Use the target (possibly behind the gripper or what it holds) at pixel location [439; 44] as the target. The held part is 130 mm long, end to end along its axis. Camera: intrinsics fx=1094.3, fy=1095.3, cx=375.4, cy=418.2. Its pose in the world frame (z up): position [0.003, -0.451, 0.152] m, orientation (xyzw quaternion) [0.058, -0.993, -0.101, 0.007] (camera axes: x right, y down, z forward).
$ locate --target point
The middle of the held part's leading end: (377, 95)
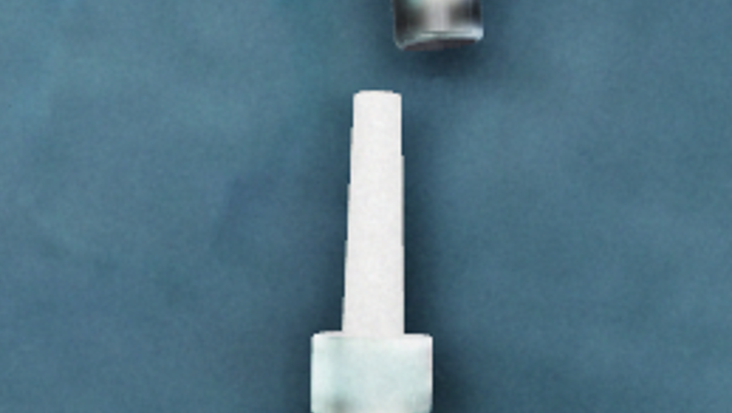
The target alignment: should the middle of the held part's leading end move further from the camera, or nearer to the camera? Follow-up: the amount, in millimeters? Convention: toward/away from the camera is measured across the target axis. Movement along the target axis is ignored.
Can't tell exactly from this view: somewhere between 9.0 mm nearer and 2.0 mm further. I'd look again from closer, or from another side.
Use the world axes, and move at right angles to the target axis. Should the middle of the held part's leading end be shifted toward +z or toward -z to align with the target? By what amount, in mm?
Unclear from this view: probably between 2.0 mm -z and 9.0 mm +z. I'd look again from closer, or from another side.
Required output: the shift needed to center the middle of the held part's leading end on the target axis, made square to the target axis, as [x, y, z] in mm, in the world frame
[-8.0, -1.7, 2.5]
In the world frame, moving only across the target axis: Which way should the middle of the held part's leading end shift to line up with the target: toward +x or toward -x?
-x
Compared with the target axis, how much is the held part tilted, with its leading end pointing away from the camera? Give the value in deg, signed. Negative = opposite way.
4
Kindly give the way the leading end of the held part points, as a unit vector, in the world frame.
[0.10, -0.99, -0.06]
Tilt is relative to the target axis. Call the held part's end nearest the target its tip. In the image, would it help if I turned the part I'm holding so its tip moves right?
No
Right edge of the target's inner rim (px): (476, 40)
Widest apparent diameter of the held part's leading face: 47 px
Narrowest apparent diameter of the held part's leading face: 7 px
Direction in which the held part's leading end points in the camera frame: [0.02, -0.99, -0.14]
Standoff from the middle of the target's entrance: 5.2 mm
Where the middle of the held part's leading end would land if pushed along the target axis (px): (374, 53)
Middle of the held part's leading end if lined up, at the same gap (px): (442, 87)
